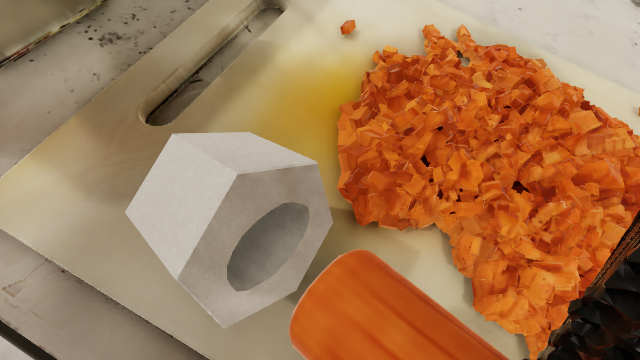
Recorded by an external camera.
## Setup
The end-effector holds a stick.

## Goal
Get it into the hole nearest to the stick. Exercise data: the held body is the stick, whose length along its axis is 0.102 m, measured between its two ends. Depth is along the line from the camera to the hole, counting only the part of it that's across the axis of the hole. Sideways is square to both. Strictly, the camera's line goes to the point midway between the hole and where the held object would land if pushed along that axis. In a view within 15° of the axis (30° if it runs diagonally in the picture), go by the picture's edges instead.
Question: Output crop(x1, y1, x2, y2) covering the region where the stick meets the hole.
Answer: crop(180, 90, 450, 360)
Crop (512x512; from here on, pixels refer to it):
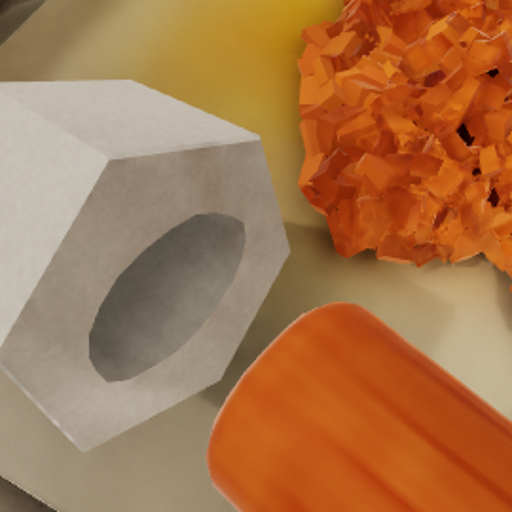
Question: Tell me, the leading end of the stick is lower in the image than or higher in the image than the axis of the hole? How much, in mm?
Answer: 0.6 mm lower
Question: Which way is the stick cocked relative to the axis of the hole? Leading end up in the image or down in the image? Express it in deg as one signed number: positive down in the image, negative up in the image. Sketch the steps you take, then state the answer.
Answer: Leading end at (268, 370)
20 mm back along its center line: (404, 487)
If it were straight, that would be at (405, 478)
The difference has a component of 7.7 px down in the image
At about 9.91 px/mm, that's 7.7 / 9.91 = 0.8 mm
Its tail end leans asin(0.8 / 20) = 2° that way, so its leading end points up in the image
Final answer: -2
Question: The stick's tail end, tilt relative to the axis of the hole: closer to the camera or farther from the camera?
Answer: Farther
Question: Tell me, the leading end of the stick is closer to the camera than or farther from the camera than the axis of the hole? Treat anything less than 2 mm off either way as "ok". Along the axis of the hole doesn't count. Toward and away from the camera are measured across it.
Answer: ok
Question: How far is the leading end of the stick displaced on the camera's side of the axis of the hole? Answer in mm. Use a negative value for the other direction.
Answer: 0.5
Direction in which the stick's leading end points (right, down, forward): [-0.73, -0.44, 0.52]
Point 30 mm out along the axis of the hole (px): (333, 415)
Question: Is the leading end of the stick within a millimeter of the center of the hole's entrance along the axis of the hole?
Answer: No
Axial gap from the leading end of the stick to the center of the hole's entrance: 20.2 mm
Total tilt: 8 degrees
